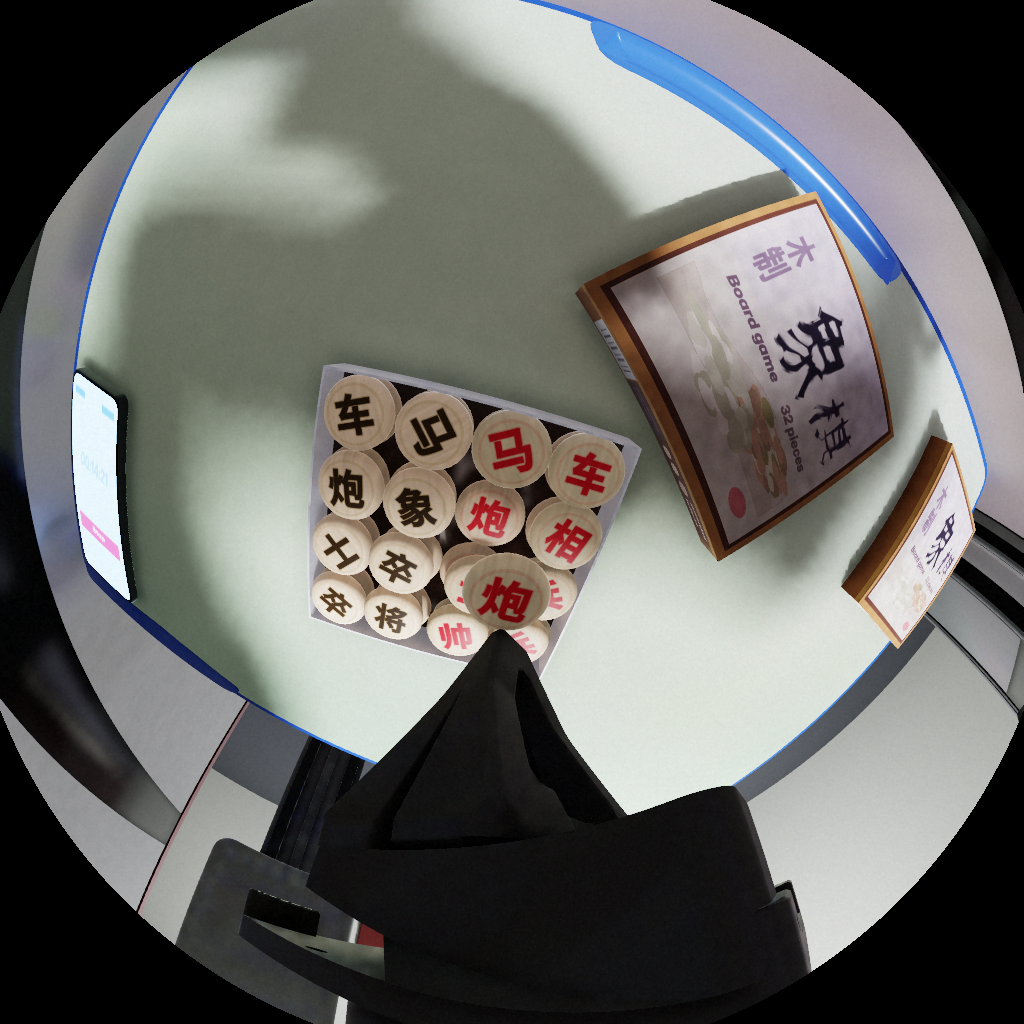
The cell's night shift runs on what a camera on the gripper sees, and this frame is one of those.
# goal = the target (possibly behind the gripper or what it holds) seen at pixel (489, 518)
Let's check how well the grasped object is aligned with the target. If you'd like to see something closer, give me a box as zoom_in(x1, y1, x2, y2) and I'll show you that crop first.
zoom_in(380, 440, 620, 680)
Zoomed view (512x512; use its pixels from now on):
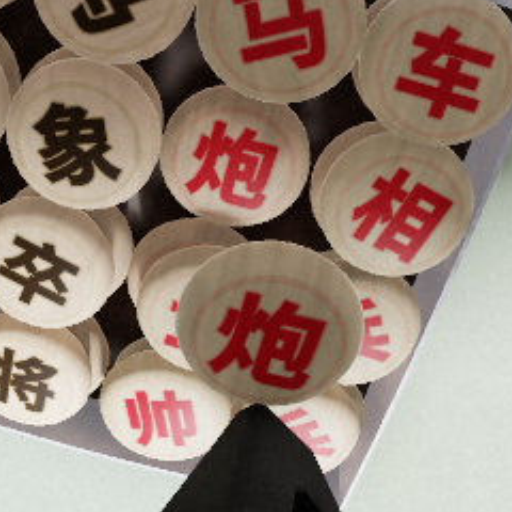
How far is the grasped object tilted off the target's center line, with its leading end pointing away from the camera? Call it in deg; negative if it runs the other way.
+0.1
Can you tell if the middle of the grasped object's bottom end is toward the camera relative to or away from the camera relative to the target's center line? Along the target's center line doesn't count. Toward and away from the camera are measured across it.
Away
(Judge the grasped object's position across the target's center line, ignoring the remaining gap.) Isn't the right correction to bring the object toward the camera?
Yes
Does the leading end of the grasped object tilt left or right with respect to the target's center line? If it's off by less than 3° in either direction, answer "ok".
ok
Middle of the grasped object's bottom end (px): (270, 310)
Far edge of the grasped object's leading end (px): (261, 377)
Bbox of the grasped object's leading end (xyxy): [185, 235, 356, 377]
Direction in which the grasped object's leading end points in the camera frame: [0.02, -0.39, 0.92]
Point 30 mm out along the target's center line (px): (217, 253)
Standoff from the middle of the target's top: 30 mm
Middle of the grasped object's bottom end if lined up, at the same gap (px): (217, 252)
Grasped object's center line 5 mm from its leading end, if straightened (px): (269, 330)
